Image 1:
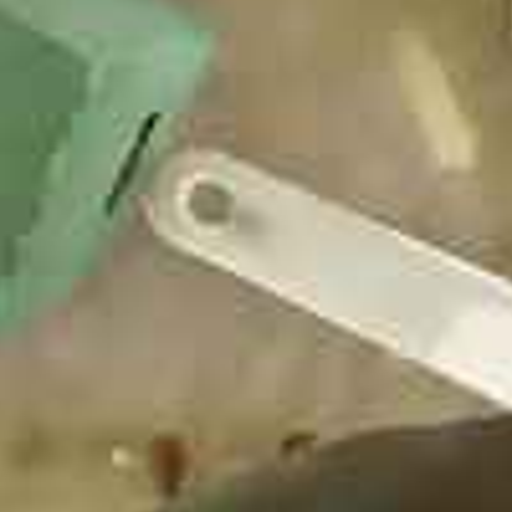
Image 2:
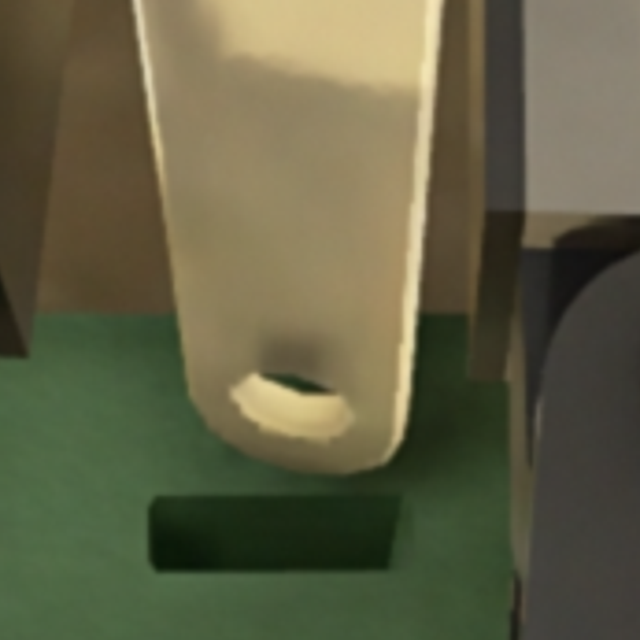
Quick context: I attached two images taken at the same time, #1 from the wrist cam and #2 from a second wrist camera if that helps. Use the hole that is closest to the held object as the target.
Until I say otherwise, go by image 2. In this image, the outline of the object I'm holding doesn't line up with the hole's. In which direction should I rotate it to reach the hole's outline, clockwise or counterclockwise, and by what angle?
Counterclockwise, 14.2°.

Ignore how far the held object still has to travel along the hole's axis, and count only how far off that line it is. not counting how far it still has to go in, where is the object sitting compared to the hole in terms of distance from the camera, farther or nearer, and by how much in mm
farther, 5 mm

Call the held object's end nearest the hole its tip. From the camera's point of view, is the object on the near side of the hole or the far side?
The far side.

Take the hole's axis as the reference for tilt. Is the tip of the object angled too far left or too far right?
Too far right

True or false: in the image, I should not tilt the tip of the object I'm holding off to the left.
False

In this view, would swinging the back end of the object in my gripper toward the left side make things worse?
Yes
